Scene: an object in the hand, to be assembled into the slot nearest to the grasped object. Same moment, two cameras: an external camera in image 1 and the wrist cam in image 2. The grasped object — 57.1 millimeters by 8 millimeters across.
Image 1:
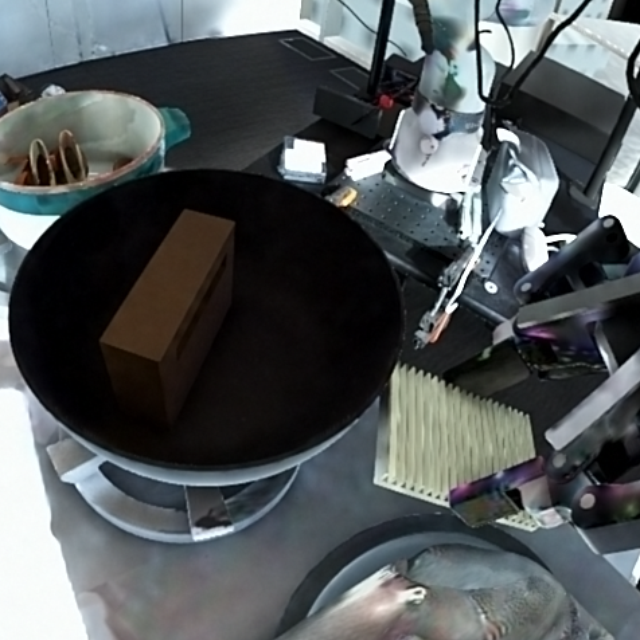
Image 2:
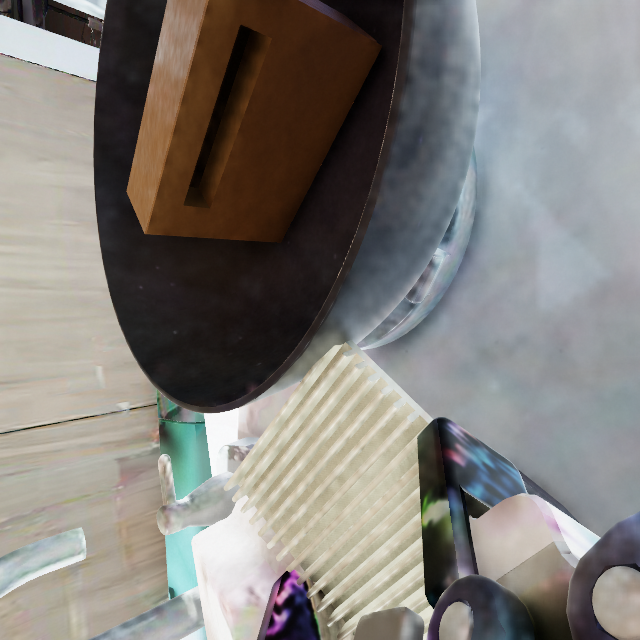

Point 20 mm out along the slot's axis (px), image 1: [245, 317]
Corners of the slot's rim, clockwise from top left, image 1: [226, 252], [226, 267], [177, 362], [176, 348]
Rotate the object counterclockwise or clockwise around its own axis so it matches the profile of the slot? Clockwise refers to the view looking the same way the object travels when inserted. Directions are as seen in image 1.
Counterclockwise
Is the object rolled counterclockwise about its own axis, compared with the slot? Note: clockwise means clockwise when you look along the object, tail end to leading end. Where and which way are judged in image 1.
No
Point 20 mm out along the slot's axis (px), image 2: [247, 166]
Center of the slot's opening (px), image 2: [222, 130]
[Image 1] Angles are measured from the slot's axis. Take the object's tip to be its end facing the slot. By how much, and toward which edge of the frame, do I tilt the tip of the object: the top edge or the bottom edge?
5° toward the bottom edge
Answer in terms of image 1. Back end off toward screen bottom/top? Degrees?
Toward screen bottom, 5°
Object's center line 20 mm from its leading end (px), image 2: [332, 478]
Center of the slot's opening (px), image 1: [203, 304]
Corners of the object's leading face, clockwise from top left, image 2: [329, 340], [346, 335], [242, 475], [222, 488]
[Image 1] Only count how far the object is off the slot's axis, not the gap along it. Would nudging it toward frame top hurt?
No
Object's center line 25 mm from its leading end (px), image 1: [436, 435]
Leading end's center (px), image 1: [383, 415]
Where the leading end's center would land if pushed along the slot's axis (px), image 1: [173, 350]
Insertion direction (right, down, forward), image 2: [-0.47, -0.74, 0.47]
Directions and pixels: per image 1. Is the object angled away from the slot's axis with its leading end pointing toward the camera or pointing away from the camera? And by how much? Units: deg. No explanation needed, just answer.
Toward, 14°
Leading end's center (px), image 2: [279, 418]
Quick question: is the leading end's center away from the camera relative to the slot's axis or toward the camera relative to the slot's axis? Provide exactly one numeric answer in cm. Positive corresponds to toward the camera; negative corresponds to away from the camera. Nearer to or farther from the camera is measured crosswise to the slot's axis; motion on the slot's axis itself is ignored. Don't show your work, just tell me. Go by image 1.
2.4
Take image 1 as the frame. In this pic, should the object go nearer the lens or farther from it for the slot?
Farther
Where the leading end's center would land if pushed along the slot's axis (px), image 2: [175, 210]
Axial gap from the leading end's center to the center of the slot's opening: 8.6 cm
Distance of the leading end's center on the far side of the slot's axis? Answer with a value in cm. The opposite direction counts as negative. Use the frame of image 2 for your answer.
1.9
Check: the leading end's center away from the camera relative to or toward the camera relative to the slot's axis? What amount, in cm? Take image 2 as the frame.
Away, 1.9 cm
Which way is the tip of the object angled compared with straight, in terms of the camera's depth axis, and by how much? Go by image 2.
Toward the camera, 7°
